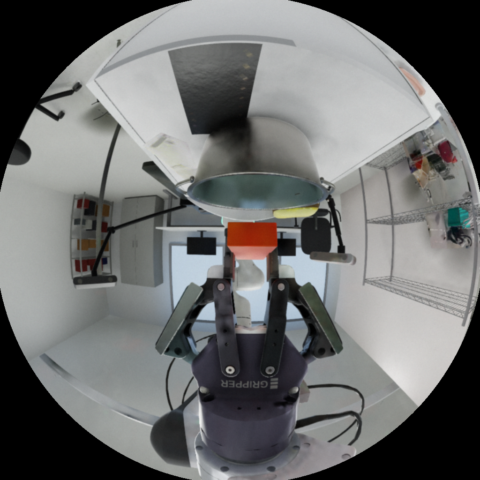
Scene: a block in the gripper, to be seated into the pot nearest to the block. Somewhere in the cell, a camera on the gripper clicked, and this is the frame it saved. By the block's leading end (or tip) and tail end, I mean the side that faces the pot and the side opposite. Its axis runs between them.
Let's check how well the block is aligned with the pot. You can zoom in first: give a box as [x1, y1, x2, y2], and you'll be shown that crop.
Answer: [130, 40, 410, 320]
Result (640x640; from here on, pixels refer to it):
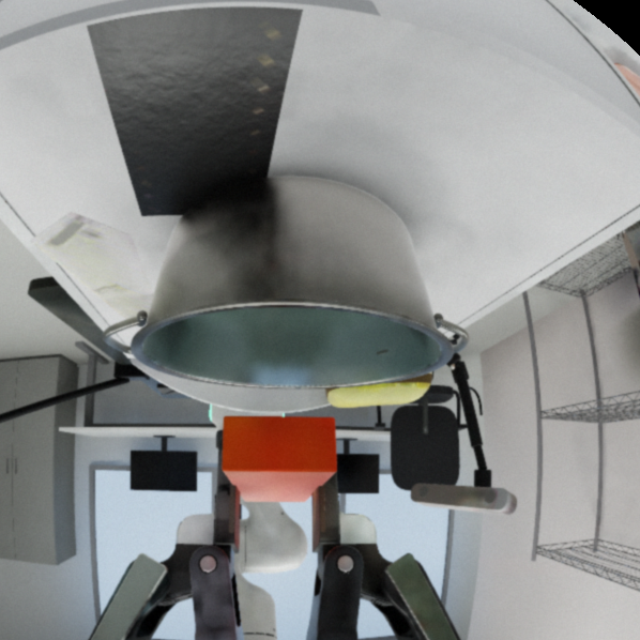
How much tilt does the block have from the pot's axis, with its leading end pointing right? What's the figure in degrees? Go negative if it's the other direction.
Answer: -1
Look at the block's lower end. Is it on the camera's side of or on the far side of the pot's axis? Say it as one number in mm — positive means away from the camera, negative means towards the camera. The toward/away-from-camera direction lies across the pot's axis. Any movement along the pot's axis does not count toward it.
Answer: -7.0
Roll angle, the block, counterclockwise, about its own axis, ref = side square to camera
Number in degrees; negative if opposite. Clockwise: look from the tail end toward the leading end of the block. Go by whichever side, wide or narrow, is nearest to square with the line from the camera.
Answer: -1
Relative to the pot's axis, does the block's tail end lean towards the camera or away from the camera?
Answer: towards
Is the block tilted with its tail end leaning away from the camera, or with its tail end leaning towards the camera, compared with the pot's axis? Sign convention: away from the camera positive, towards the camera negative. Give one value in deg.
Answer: -11
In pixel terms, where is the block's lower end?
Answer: (276, 451)
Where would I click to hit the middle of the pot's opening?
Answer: (291, 360)
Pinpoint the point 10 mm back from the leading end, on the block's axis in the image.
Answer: (276, 478)
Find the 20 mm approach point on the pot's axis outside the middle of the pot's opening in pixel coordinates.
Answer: (291, 410)
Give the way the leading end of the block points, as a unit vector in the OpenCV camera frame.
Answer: [0.02, -0.98, 0.20]
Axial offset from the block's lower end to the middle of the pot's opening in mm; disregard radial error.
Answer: 36.4 mm
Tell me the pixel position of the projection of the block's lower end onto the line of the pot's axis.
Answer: (290, 452)
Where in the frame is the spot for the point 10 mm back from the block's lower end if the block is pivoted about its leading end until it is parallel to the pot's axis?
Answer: (275, 479)
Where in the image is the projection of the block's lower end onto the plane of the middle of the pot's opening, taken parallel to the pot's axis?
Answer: (277, 355)
